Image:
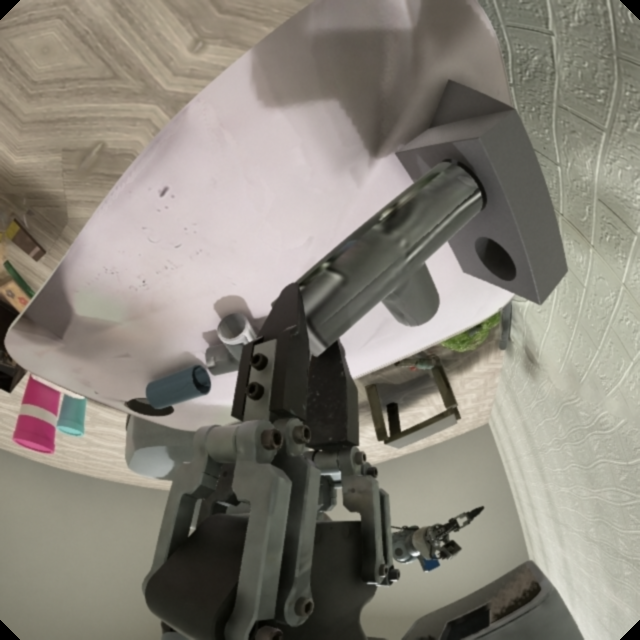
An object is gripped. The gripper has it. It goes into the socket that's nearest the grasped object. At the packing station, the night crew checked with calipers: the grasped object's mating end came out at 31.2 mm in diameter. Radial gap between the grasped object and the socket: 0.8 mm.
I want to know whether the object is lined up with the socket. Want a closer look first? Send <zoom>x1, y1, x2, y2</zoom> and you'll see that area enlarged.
<zoom>270, 20, 590, 340</zoom>
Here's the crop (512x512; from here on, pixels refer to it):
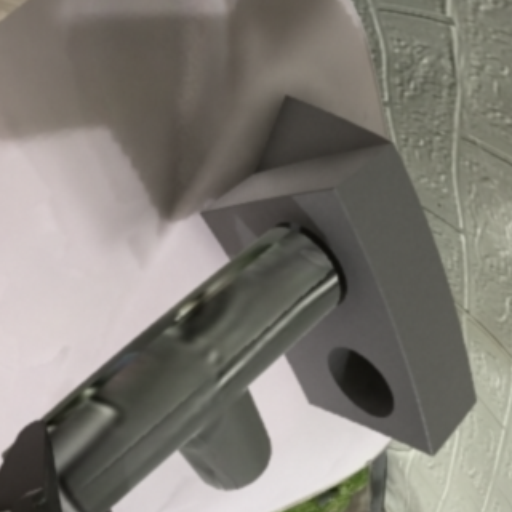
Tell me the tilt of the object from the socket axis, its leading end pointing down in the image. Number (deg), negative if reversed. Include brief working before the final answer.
Leading end at (301,269)
50 mm back along its center line: (189,364)
If it were straight, that would be at (189,365)
The difference has a component of 0.9 px up in the image
At about 3.54 px/mm, that's 0.9 / 3.54 = 0.3 mm
Its back end leans asin(0.3 / 50) = 0° that way
Answer: 0
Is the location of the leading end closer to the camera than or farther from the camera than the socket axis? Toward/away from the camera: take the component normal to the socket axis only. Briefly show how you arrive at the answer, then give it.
Leading end at (301,269), socket at (306,265)
Gap along the axis ≈ 4.8 mm
Pushed straight in, it lands at (310,261)
Its miss has a component of 5.4 px closer to the camera
Scale that way ≈ 1.65 px/mm
Offset = 5.4 / 1.65 = 3.3 mm
Answer: closer
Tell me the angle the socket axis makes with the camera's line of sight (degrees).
56°
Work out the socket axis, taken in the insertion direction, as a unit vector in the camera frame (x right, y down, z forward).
[0.75, -0.66, -0.06]
